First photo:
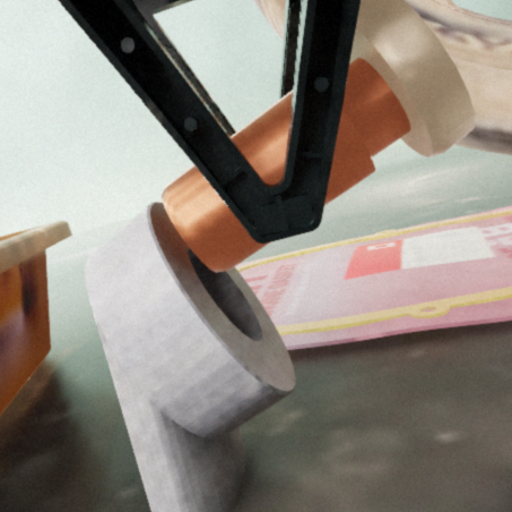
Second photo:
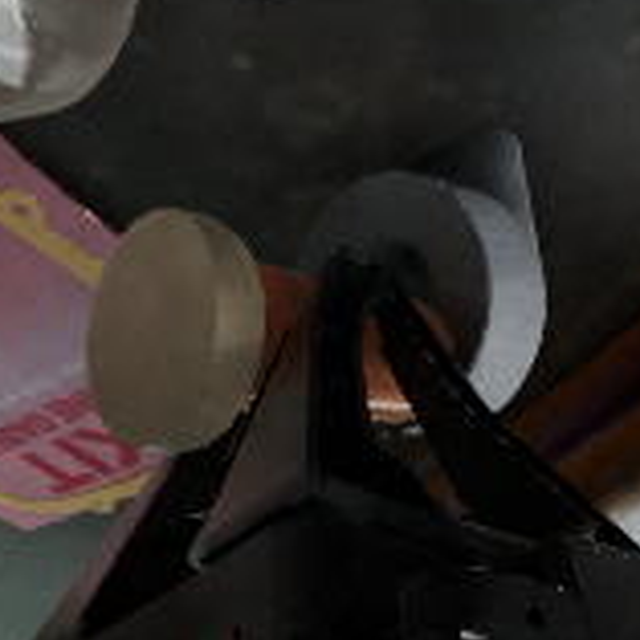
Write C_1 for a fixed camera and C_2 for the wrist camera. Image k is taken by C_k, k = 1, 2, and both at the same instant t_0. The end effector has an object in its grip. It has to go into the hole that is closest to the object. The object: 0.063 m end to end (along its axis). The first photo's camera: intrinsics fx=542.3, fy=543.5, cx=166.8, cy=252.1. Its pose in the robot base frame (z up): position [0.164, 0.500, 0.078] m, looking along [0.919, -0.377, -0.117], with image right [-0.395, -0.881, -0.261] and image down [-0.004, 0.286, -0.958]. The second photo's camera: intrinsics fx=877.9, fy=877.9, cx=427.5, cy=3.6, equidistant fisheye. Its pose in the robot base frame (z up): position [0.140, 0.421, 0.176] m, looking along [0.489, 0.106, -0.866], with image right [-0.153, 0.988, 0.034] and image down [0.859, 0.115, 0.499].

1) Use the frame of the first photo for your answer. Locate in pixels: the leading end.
(191, 232)

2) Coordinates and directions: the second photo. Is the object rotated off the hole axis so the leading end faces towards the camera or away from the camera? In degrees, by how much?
Towards, 2 deg

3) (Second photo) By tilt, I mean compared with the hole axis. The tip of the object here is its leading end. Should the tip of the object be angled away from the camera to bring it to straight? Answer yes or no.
yes

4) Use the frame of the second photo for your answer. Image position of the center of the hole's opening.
(378, 300)

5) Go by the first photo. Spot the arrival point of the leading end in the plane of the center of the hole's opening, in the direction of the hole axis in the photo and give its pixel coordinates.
(180, 241)

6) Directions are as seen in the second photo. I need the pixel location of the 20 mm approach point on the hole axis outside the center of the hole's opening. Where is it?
(312, 288)

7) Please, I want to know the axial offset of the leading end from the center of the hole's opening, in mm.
3.7 mm

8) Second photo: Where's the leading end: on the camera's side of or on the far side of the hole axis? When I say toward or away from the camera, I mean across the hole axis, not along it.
Camera's side

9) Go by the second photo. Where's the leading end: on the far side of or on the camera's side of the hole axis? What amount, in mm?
Camera's side, 13.2 mm

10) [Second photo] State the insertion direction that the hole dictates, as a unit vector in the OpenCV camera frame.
[0.62, 0.35, 0.70]

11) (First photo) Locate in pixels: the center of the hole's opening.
(225, 291)

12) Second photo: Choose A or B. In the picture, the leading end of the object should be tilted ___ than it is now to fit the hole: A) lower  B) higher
B

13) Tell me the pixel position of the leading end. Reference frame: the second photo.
(406, 360)

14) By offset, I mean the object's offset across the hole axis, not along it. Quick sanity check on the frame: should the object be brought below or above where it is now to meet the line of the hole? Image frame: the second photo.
Above

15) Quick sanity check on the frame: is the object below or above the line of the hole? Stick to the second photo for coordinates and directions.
Below

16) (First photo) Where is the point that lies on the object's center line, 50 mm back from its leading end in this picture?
(370, 104)

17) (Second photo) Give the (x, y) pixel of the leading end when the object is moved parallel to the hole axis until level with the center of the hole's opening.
(418, 361)

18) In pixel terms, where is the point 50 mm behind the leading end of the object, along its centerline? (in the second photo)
(206, 327)

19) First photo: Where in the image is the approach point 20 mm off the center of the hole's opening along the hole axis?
(288, 244)

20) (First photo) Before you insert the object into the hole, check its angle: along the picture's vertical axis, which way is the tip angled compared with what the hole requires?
Up
